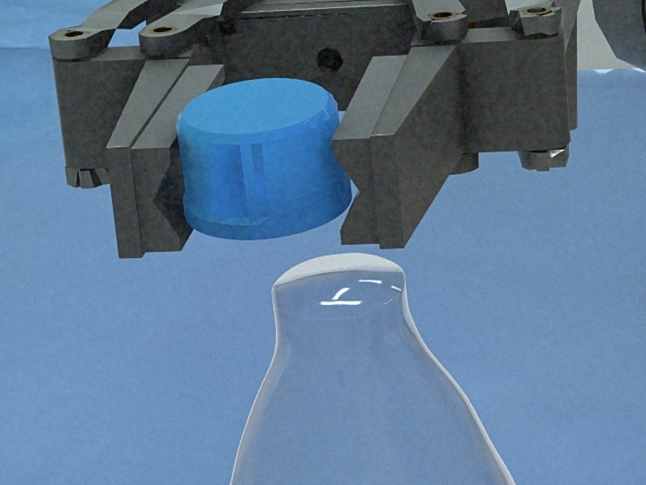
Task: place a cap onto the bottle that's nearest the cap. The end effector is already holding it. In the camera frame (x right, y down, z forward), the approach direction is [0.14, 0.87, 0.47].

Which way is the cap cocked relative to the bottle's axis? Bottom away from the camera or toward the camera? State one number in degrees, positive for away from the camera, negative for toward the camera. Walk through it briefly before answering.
Bottom at (268, 205)
20 mm back along its center line: (256, 109)
If it were straight, that would be at (255, 111)
The difference has a component of 2.3 px away from the camera
At about 2.15 px/mm, that's 2.3 / 2.15 = 1.1 mm
Its top leans asin(1.1 / 20) = 3° that way, so its bottom points toward the camera
Answer: -3
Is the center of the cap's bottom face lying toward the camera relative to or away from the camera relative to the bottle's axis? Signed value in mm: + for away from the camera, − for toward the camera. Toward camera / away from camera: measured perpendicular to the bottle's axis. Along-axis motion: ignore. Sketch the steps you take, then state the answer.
Bottom at (268, 205), bottle at (338, 284)
Gap along the axis ≈ 14.9 mm
Pushed straight on, it lands at (278, 272)
Its miss has a component of 20.0 px away from the camera
Scale that way ≈ 2.37 px/mm
Offset = 20.0 / 2.37 = 8.4 mm
Answer: 8.4
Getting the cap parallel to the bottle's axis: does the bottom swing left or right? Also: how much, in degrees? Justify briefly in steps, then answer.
Bottom at (268, 205)
20 mm back along its center line: (256, 109)
If it were straight, that would be at (255, 111)
The difference has a component of 1.4 px right
At about 5.23 px/mm, that's 1.4 / 5.23 = 0.3 mm
Its top leans asin(0.3 / 20) = 1° that way, so its bottom points left
Answer: 1 degree right
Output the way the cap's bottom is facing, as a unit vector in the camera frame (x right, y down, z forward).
[0.13, 0.90, 0.42]
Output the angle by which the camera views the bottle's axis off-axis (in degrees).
62
